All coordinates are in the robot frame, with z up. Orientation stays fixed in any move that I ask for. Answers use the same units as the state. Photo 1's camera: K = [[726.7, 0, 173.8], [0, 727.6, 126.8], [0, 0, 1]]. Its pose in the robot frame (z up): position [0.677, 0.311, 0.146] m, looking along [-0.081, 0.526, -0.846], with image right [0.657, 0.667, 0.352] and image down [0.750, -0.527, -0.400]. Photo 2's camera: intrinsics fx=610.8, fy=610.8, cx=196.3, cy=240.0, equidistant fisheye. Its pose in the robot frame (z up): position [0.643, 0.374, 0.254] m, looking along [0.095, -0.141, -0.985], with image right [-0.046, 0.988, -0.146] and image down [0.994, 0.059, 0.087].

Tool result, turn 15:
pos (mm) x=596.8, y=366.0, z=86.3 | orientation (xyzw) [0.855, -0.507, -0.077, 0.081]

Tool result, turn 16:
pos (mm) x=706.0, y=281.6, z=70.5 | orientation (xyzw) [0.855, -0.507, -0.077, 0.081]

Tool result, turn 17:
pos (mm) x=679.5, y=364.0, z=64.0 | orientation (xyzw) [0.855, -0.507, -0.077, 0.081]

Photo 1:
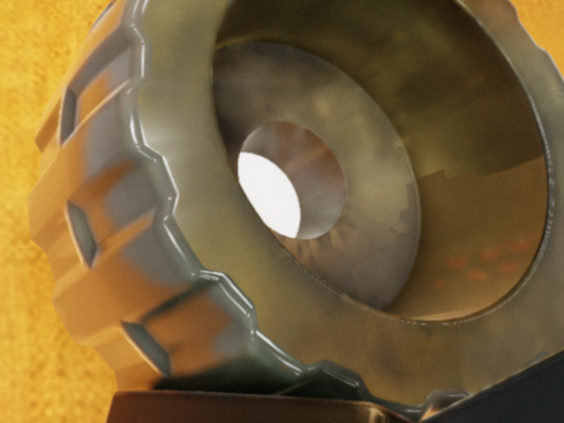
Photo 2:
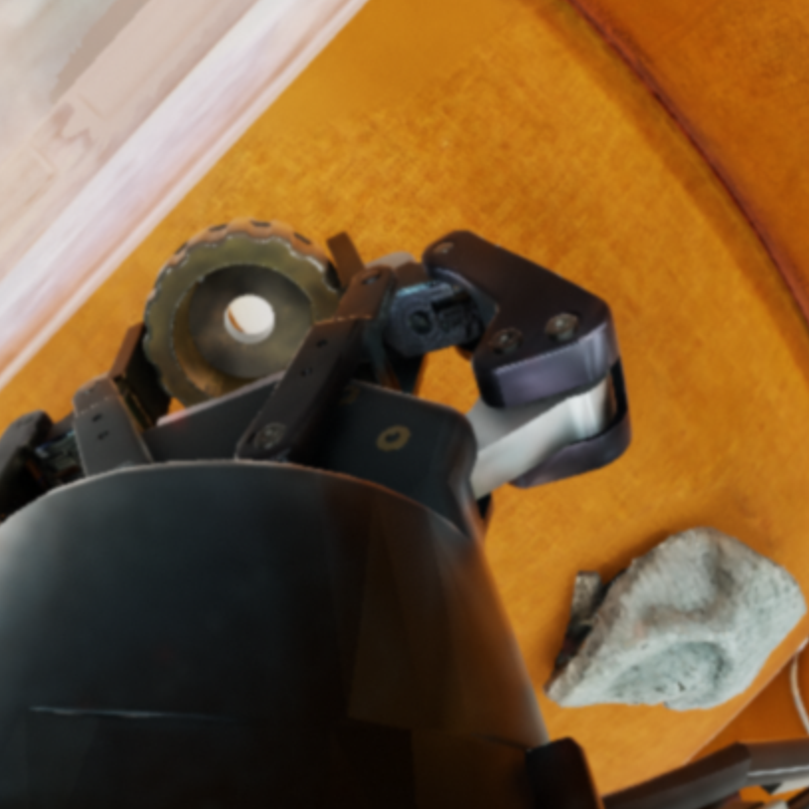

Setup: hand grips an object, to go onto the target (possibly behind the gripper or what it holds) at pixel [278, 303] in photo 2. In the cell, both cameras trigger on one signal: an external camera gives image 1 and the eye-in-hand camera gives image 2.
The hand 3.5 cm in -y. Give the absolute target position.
x=679.5, y=329.0, z=64.0
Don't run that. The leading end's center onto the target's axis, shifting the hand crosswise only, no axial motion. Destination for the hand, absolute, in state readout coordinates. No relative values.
x=677.0, y=372.5, z=64.0
